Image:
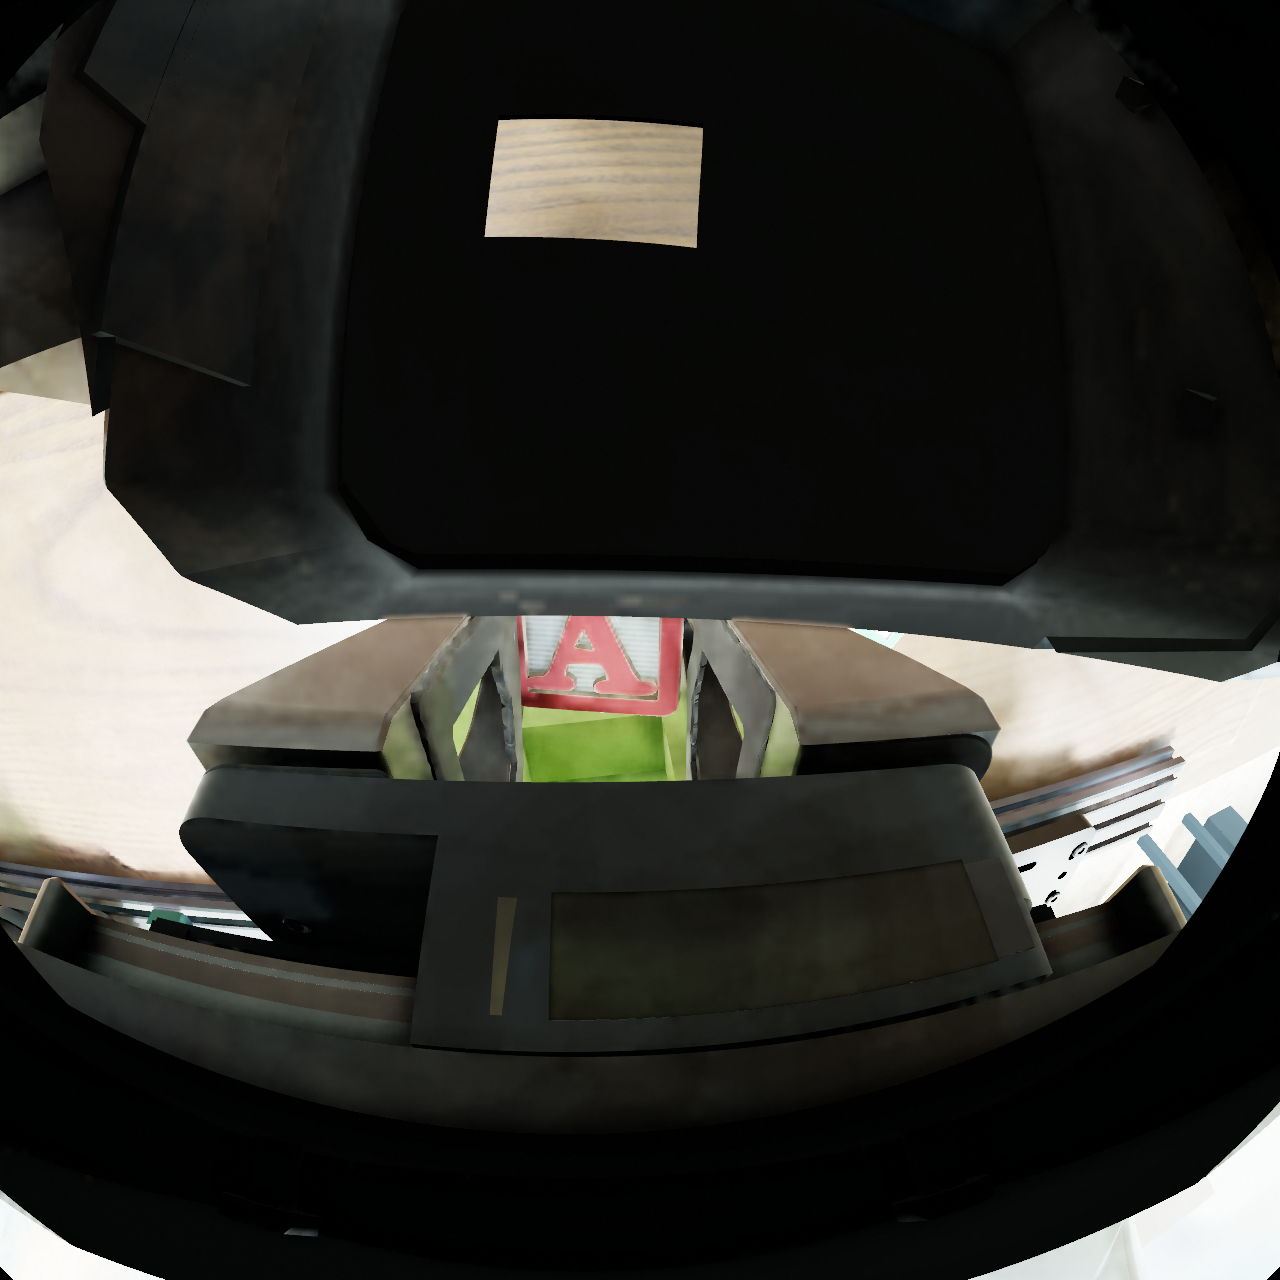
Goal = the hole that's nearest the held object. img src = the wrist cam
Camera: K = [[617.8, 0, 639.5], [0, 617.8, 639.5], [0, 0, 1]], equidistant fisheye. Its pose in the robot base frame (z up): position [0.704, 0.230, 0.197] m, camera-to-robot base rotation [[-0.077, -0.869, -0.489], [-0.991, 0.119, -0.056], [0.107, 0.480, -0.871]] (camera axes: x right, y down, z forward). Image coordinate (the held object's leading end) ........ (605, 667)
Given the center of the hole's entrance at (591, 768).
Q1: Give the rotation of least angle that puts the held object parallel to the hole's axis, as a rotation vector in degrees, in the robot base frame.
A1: [0, 0, 5]
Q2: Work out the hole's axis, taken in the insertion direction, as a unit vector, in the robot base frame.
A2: [-1.00, 0.00, 0.00]
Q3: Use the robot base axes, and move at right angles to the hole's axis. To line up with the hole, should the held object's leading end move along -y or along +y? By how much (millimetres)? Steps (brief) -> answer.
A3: Move right ≈ -5.6 mm, along [0.00, -1.00, -0.03]
Move farther from the camera ≈ -1.4 mm, along [0.00, 0.03, -1.00]
y: -5.6 × -1.0 + -1.4 × 0.03 = 5.6 mm
Final answer: +y, 5.6 mm
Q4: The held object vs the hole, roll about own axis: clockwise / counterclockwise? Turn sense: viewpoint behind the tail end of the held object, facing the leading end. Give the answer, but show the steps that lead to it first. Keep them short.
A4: Across its leading end, its midline runs from (533, 663) to (679, 672)
Matched to the hole, that would run from (531, 670) to (678, 665)
So it's rolled about 10° clockwise
Final answer: clockwise
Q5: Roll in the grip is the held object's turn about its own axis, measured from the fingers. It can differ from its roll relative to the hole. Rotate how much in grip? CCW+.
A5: +8°
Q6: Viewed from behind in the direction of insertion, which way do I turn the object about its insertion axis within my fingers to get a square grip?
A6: Anticlockwise
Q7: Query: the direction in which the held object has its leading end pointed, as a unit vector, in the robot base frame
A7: [-1.00, 0.09, -0.01]
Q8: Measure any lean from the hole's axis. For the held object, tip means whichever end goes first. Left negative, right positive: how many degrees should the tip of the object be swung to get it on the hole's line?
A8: 5°
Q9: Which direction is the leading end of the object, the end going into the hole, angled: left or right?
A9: left
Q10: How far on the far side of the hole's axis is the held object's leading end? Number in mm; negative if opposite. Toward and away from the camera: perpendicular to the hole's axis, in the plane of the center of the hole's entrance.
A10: 1.4
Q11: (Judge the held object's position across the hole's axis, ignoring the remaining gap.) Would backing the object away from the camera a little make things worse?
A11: Yes
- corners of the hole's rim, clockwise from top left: (519, 728), (661, 712), (682, 816), (507, 834)
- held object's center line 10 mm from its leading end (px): (604, 622)
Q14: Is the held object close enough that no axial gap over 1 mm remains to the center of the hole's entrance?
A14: no
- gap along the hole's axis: 23.9 mm
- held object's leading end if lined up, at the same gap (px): (577, 675)
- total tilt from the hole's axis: 5°
